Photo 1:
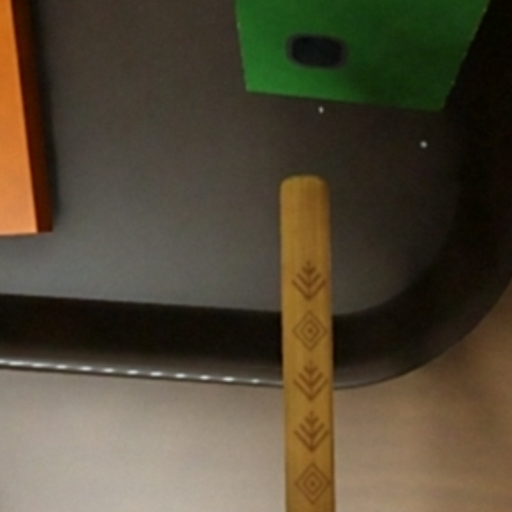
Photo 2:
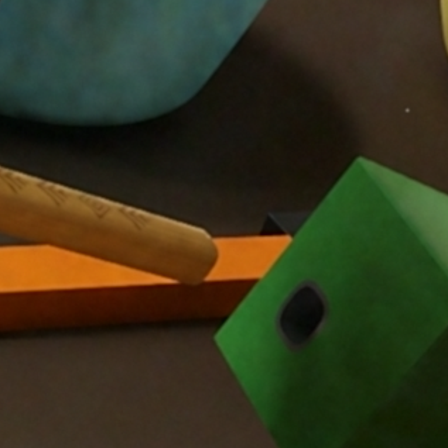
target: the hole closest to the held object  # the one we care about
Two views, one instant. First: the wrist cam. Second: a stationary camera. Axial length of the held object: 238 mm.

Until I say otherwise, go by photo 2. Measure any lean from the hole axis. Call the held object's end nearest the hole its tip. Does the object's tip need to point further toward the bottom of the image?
Yes
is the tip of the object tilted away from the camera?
yes
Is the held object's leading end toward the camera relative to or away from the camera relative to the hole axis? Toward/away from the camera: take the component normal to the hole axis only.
Toward
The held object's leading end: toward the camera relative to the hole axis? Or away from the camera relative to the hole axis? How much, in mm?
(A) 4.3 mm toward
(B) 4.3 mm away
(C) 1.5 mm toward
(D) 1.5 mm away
C
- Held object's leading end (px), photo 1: [304, 181]
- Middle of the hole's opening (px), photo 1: [316, 52]
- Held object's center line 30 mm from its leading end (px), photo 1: [308, 388]
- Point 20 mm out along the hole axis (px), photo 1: [303, 179]
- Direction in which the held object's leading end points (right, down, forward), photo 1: [-0.02, -1.00, 0.09]
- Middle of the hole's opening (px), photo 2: [301, 315]
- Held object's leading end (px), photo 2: [201, 258]
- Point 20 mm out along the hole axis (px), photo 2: [196, 276]
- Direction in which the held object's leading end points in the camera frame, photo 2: [0.79, 0.17, 0.59]
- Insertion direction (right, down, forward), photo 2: [0.82, 0.25, 0.51]
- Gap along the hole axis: 21.5 mm
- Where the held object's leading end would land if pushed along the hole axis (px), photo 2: [315, 301]
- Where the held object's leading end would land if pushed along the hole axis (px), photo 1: [319, 41]
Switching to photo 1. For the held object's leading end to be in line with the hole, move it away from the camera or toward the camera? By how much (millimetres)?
Away, 2.9 mm
